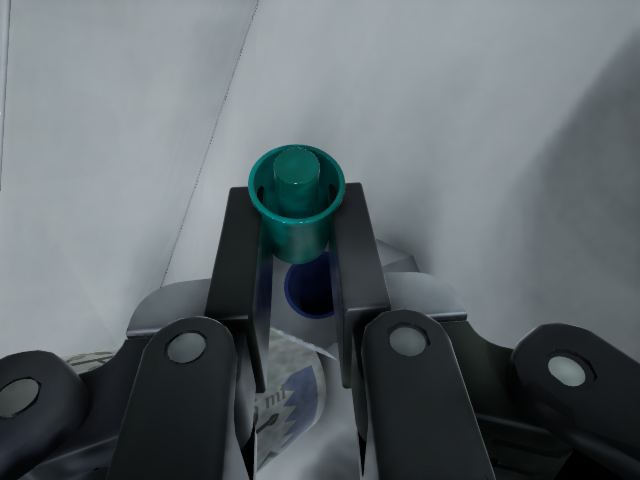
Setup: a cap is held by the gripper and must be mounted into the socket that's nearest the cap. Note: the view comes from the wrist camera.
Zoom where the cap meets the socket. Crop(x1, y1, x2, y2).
crop(170, 110, 410, 350)
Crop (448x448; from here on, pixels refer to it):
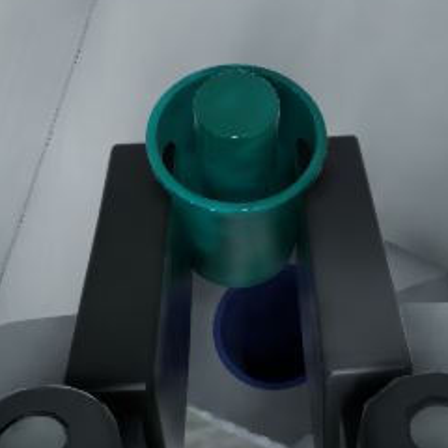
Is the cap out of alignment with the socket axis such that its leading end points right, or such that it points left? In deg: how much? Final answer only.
Left, 13 degrees
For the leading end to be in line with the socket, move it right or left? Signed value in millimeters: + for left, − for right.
0
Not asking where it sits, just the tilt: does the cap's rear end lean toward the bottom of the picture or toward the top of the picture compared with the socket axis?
Up
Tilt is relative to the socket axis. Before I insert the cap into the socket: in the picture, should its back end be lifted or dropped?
Dropped
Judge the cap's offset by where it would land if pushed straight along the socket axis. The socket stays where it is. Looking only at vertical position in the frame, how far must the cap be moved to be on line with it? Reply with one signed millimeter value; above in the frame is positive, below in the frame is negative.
-4 mm
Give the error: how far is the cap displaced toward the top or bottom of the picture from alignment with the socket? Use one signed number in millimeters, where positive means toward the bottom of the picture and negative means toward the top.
-4 mm
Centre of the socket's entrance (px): [276, 324]
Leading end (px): [237, 236]
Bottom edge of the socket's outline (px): [276, 382]
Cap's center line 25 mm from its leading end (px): [236, 120]
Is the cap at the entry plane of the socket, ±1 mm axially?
No
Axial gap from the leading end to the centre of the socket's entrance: 29 mm
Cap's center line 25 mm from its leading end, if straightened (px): [181, 144]
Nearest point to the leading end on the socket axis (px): [234, 263]
